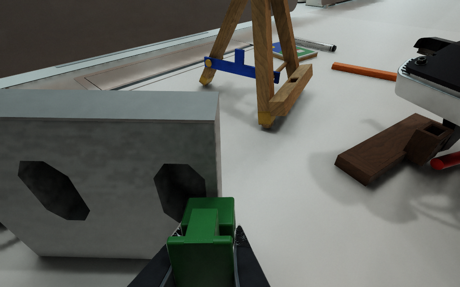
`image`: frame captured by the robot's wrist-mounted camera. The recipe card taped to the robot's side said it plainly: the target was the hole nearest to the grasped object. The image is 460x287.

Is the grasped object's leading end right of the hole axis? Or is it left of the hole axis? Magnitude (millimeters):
right, 17 mm
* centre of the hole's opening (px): (182, 197)
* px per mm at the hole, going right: 2.0
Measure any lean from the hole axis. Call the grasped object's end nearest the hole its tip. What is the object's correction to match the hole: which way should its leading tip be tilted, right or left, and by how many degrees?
Left, 3 degrees
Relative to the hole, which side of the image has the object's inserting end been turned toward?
Right
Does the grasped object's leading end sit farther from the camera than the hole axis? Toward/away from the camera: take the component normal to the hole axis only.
yes
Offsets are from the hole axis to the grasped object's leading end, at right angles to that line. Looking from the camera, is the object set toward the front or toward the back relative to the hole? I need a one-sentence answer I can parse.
It is set toward the back.
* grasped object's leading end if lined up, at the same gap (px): (180, 206)
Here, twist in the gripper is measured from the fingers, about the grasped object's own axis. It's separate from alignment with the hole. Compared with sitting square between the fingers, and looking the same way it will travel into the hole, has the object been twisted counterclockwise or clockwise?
counterclockwise
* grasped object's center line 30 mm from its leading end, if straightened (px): (207, 284)
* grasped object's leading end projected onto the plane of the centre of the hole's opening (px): (214, 209)
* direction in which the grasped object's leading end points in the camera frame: [0.03, -0.43, 0.90]
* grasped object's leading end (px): (213, 218)
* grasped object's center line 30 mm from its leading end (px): (205, 275)
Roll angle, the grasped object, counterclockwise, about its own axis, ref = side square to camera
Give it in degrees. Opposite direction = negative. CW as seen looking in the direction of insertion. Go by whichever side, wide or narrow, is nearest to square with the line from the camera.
10
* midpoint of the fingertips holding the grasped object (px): (211, 236)
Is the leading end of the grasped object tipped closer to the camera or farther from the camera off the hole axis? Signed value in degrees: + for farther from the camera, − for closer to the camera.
13
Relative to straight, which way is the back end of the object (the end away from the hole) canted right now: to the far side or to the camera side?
Camera side
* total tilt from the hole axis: 13 deg
